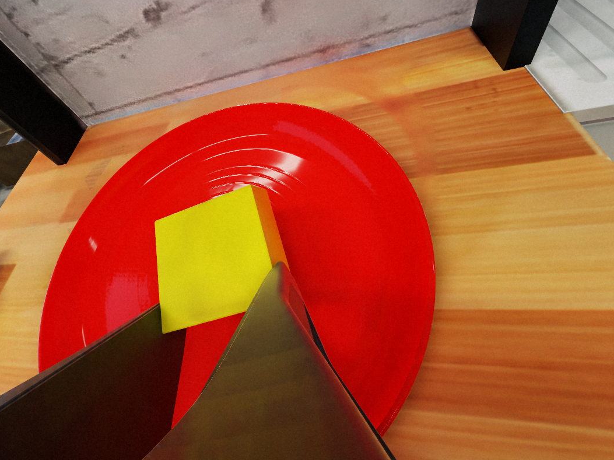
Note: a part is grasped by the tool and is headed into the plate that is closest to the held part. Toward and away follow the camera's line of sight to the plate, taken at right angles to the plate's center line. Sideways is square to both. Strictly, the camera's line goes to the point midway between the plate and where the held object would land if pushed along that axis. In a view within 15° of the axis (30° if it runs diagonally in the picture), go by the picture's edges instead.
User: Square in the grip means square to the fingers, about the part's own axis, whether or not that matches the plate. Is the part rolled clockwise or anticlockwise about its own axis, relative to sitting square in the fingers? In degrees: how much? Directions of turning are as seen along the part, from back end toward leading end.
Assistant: 1 degree clockwise
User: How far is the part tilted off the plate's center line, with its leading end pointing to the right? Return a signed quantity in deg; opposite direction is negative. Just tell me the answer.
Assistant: 9
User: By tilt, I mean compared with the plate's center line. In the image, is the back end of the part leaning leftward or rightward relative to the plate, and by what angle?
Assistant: Leftward, 9°
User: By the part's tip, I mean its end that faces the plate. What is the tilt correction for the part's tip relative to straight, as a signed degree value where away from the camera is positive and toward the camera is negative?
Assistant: -7°
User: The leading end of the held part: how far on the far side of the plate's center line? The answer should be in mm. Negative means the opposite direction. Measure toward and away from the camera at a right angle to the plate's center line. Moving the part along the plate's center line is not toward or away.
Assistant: -19.1
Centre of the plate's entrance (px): [204, 235]
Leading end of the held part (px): [234, 246]
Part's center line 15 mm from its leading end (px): [218, 237]
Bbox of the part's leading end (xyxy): [187, 189, 293, 307]
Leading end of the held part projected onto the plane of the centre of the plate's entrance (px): [238, 251]
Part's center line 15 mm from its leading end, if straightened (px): [219, 230]
